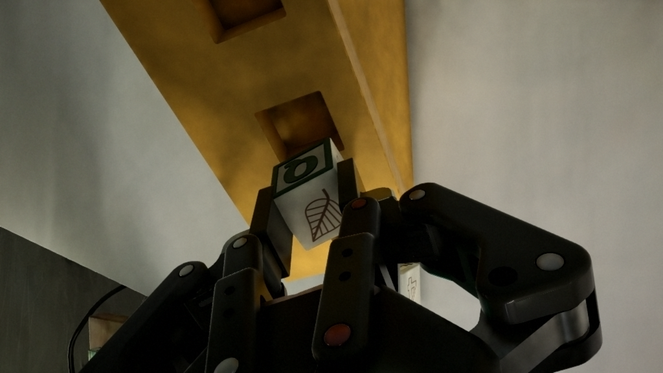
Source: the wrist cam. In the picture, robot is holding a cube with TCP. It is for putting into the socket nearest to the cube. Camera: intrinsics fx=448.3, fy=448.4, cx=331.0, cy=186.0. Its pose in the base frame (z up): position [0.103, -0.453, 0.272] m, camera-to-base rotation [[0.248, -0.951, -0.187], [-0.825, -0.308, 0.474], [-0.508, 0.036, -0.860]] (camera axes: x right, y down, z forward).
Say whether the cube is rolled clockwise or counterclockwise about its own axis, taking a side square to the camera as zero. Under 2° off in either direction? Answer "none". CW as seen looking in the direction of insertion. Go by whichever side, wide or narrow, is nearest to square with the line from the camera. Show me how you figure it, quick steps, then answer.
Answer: Across its leading end, its midline runs from (289, 190) to (345, 161)
Square to the camera, that would run from (284, 178) to (349, 174)
So it's rolled about 28° counterclockwise
=> counterclockwise

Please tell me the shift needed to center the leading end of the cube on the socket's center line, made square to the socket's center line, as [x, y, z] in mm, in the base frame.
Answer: [10.7, 6.5, 11.3]

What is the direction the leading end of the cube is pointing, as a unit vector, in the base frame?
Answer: [0.30, 0.61, -0.73]

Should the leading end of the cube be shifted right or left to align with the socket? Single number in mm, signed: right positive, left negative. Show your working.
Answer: Leading end at (317, 176), socket at (300, 131)
Gap along the axis ≈ 15.5 mm
Pushed straight in, it lands at (318, 158)
Its miss has a component of 21.3 px right
Scale that way ≈ 2.07 px/mm
Offset = 21.3 / 2.07 = 10.3 mm
=> -10.3

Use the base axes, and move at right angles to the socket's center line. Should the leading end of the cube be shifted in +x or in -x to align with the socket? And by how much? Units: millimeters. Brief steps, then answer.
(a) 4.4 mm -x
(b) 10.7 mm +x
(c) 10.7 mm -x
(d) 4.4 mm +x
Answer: Move right ≈ -10.3 mm, along [0.12, -0.83, -0.55]
Move away from the camera ≈ -13.4 mm, along [-0.89, 0.15, -0.42]
x: -10.3 × 0.12 + -13.4 × -0.89 = 10.7 mm
=> b

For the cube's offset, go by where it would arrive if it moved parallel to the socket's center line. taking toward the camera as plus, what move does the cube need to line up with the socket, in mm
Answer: +13.4 mm

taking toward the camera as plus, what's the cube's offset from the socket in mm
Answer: -13.4 mm

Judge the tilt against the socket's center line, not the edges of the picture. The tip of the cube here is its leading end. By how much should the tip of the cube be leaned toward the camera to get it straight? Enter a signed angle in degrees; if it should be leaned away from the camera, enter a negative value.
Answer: 7°

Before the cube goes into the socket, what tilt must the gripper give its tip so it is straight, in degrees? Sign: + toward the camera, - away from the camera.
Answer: +7°

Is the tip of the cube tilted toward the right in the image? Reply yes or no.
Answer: no

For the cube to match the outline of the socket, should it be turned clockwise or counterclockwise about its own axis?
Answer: clockwise

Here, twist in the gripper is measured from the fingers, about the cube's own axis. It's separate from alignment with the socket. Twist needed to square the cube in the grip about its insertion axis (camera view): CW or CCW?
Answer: CW

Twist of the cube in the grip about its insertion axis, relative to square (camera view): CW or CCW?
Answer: CCW
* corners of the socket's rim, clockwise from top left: (253, 113), (319, 90), (345, 149), (283, 169)
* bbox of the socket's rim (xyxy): [253, 90, 345, 169]
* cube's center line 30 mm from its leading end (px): (318, 212)
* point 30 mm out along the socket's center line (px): (294, 168)
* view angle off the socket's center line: 31°
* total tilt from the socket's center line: 8°
